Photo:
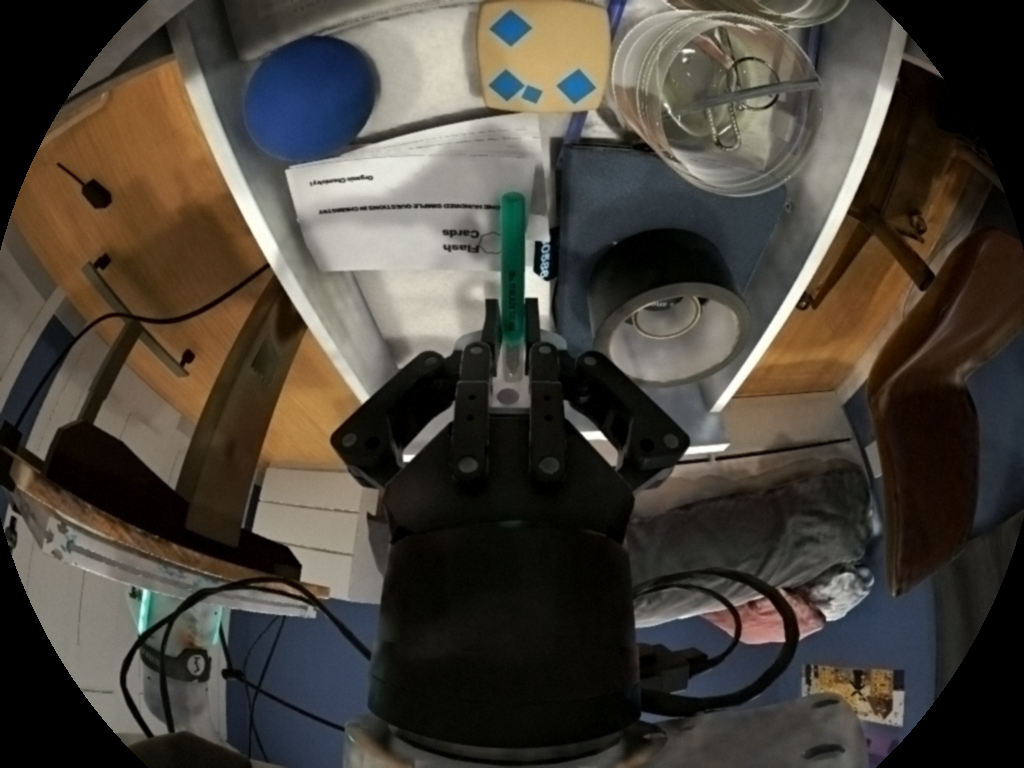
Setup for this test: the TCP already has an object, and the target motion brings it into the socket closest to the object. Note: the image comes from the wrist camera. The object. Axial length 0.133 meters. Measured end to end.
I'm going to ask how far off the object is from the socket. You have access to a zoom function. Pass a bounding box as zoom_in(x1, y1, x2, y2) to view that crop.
zoom_in(460, 330, 560, 430)
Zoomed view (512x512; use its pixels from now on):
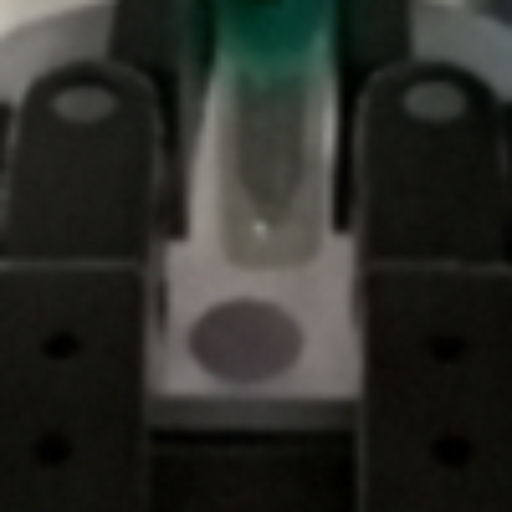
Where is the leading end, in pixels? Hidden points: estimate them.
(270, 261)
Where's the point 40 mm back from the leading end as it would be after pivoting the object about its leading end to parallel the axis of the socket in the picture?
(269, 58)
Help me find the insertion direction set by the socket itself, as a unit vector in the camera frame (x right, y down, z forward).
[0.01, 0.56, 0.83]
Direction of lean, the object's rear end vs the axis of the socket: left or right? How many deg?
0°
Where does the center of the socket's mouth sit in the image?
(246, 340)
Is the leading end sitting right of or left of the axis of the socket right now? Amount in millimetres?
right, 3.5 mm
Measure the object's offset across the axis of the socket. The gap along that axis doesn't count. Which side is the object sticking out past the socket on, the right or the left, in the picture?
right
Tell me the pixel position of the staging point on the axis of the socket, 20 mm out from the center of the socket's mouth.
(244, 257)
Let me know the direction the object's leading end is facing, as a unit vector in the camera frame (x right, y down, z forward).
[0.00, 0.55, 0.84]
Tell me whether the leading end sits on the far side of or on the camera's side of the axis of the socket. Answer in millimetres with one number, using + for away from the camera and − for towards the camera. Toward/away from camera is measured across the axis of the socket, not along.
0.1
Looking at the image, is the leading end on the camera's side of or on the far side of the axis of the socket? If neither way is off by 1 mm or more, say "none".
none
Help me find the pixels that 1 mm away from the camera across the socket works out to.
6.1
